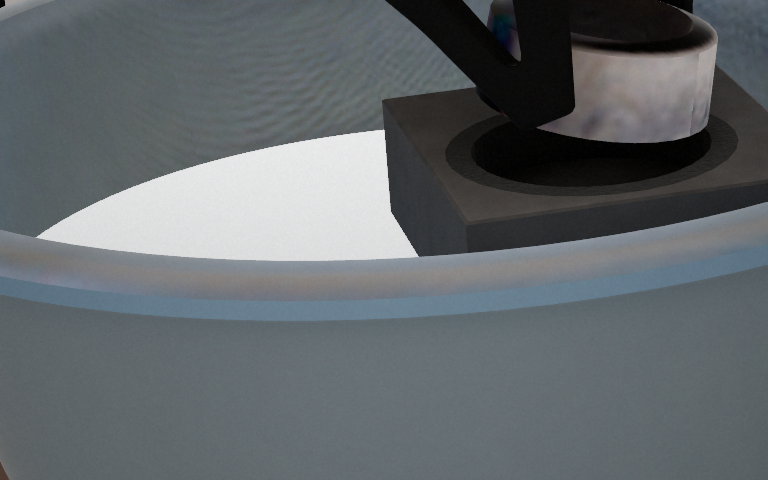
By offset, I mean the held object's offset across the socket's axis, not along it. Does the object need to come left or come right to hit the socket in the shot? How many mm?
Left, 0.7 mm
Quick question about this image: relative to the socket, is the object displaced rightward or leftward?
It's displaced rightward.
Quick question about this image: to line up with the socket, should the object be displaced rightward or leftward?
It should be displaced leftward.
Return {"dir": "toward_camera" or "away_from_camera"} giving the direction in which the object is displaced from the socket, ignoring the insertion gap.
{"dir": "away_from_camera"}
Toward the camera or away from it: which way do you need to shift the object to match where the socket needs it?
Toward
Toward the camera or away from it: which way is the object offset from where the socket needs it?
Away
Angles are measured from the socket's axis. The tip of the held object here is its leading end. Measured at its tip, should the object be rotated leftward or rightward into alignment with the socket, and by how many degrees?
Rightward, 11°
